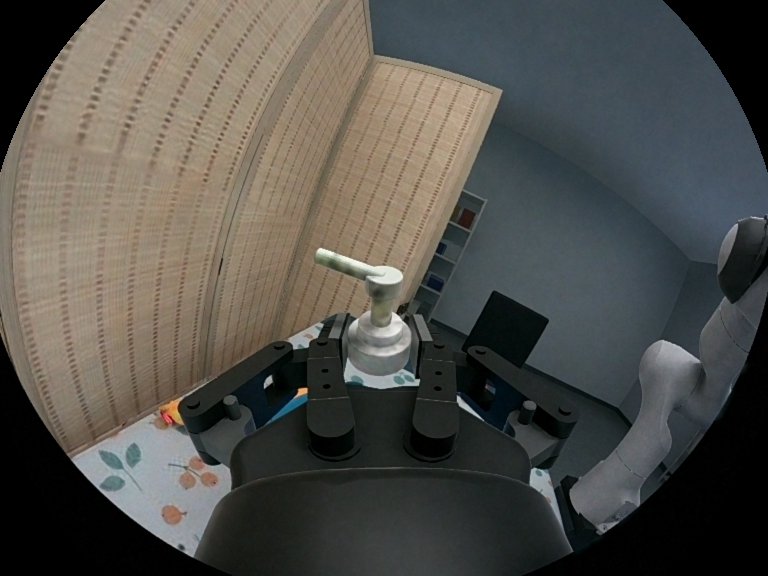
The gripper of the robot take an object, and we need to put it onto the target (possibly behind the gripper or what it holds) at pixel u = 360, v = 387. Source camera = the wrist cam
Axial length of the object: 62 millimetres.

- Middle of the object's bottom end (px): x=378, y=353
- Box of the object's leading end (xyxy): [347, 333, 408, 376]
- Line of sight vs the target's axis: 56 degrees
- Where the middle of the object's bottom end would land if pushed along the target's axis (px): x=360, y=389
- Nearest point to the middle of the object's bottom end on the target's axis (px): x=378, y=351

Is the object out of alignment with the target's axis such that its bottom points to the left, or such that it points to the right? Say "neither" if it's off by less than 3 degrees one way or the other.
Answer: Right

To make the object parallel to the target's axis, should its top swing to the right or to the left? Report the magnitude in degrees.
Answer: Right, 15 degrees

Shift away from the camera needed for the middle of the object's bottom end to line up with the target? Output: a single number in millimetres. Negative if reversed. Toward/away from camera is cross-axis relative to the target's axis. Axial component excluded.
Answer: +2.4

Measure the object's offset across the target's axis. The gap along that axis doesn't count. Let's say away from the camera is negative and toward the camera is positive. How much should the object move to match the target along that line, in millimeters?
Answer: -2.4 mm

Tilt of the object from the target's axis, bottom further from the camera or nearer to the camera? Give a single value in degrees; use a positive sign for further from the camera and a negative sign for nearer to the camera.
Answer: +21
